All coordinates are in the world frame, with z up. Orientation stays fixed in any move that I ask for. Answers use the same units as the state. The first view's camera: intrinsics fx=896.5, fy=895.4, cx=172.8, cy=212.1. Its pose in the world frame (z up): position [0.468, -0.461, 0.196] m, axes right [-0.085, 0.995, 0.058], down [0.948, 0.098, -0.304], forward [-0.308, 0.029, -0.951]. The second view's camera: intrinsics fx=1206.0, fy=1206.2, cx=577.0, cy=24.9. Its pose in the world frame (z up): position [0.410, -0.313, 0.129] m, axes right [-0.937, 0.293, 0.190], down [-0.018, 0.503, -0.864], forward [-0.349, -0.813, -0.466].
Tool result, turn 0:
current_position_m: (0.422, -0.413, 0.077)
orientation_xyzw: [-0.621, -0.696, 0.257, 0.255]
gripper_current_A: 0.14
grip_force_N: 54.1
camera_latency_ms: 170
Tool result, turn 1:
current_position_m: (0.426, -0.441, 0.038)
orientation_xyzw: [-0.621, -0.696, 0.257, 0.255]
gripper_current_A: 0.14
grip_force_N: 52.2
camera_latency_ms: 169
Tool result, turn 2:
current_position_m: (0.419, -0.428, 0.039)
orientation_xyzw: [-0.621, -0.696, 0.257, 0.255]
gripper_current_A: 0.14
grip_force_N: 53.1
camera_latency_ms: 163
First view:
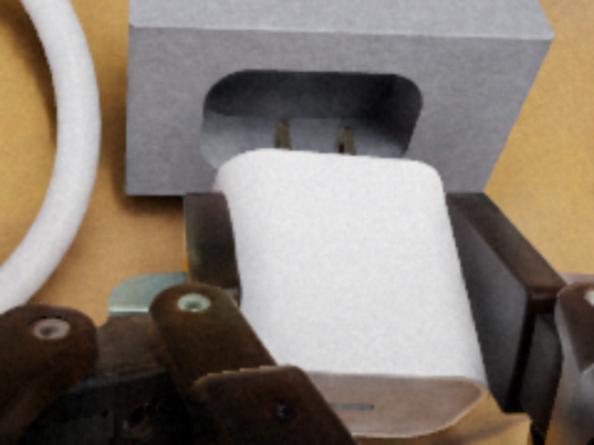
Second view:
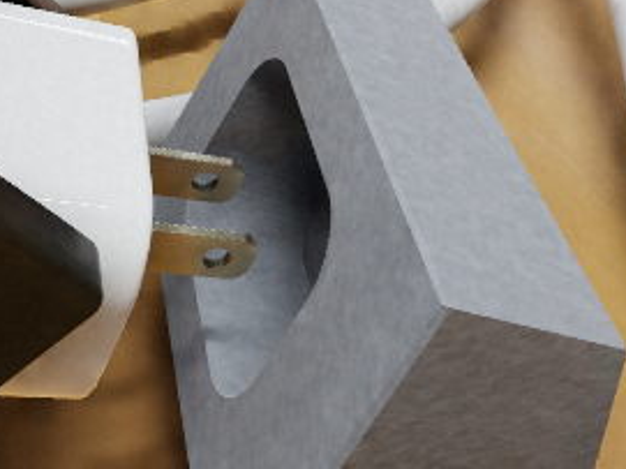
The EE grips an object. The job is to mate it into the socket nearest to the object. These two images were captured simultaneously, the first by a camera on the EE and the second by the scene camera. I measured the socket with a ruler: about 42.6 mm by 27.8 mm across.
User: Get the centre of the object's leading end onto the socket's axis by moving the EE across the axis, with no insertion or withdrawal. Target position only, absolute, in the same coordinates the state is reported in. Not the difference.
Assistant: (0.419, -0.428, 0.039)

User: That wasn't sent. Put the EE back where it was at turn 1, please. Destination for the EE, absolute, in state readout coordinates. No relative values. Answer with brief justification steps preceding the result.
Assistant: Now at (0.419, -0.428, 0.039)
Move by (0.007, -0.013, -0.001)
x: 0.419 + 0.007 = 0.426
y: -0.428 - 0.013 = -0.441
z: 0.039 - 0.001 = 0.038
=> (0.426, -0.441, 0.038)
